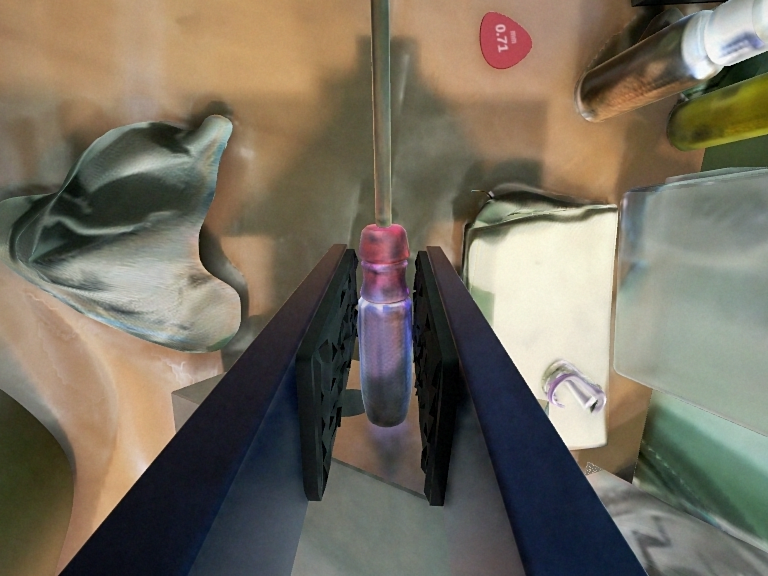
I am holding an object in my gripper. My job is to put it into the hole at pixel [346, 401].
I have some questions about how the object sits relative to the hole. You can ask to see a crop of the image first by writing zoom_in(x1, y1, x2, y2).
zoom_in(240, 220, 520, 500)
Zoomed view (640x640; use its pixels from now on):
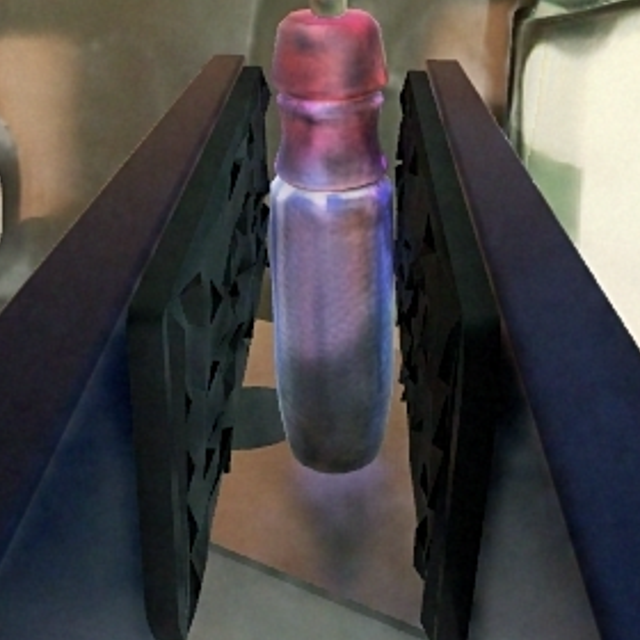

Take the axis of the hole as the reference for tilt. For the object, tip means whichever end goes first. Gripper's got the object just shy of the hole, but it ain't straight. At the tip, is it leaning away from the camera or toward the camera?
Away

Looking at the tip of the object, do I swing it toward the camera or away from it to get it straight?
Toward

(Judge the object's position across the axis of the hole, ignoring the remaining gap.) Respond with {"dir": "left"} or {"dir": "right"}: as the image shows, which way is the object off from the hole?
{"dir": "right"}

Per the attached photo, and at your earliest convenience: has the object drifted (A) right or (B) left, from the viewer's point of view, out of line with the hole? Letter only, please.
A

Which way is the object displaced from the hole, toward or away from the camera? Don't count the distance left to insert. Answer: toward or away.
toward

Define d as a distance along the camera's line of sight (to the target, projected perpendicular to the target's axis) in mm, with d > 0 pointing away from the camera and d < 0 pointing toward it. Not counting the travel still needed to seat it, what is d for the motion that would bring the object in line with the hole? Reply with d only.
13.3

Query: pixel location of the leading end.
(335, 447)

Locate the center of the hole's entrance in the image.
(244, 415)

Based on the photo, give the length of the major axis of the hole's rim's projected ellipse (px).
138 px

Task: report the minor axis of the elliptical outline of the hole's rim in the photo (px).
62 px

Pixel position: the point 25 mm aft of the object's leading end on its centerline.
(333, 280)

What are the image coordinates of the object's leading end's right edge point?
(383, 444)

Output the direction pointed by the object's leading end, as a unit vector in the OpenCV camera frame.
[0.02, 0.93, 0.36]

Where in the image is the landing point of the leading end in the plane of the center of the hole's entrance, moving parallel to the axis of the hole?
(336, 457)

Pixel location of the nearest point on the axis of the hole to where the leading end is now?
(243, 406)
